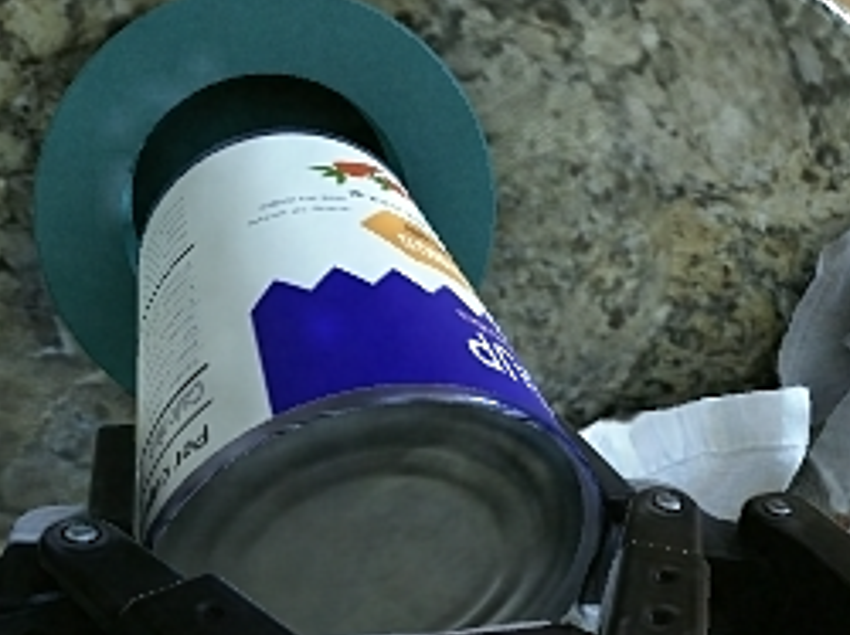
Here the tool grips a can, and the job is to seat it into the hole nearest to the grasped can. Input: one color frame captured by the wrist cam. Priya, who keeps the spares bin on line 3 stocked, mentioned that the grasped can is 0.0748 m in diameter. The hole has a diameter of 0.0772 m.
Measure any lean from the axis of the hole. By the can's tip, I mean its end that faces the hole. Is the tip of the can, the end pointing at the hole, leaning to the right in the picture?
No
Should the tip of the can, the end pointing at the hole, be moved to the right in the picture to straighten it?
Yes
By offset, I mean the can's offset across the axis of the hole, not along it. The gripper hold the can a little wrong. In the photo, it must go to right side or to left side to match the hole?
Left side
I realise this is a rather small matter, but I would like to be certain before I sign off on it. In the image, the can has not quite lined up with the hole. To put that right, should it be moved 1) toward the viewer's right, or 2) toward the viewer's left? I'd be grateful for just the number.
2
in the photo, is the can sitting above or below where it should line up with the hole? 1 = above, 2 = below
2
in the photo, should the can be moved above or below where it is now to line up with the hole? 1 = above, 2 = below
1
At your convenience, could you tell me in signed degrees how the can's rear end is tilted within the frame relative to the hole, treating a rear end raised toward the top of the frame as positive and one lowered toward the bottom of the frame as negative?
-12°
